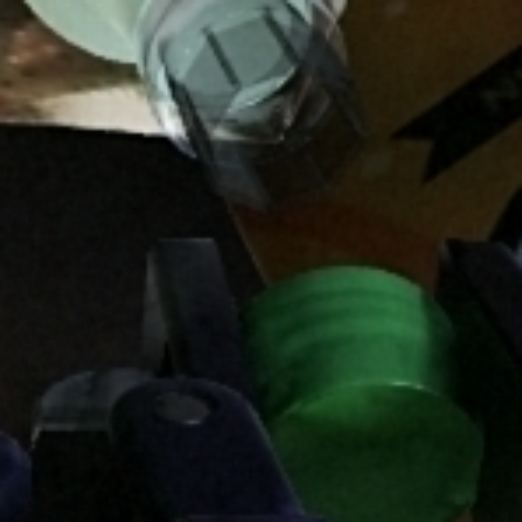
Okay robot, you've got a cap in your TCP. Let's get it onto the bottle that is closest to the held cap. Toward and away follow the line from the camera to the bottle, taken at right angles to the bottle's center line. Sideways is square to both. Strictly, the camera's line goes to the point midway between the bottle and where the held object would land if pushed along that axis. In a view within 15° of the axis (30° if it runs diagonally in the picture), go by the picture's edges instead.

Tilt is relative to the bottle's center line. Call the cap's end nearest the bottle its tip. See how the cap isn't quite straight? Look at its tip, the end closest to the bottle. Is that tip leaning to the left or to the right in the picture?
Right
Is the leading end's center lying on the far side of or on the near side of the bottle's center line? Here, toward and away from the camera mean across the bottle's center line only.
Far side
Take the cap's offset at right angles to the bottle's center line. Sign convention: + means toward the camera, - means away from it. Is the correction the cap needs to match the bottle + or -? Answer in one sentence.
The correction is +.
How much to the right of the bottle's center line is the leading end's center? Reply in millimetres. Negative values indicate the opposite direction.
-6.9
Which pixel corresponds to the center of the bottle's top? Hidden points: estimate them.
(284, 138)
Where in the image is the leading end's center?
(332, 358)
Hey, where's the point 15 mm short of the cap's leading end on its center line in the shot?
(357, 461)
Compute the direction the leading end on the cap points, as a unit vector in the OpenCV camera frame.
[-0.01, -0.55, 0.83]
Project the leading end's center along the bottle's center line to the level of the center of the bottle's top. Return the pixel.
(251, 201)
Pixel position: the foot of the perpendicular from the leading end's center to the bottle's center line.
(372, 290)
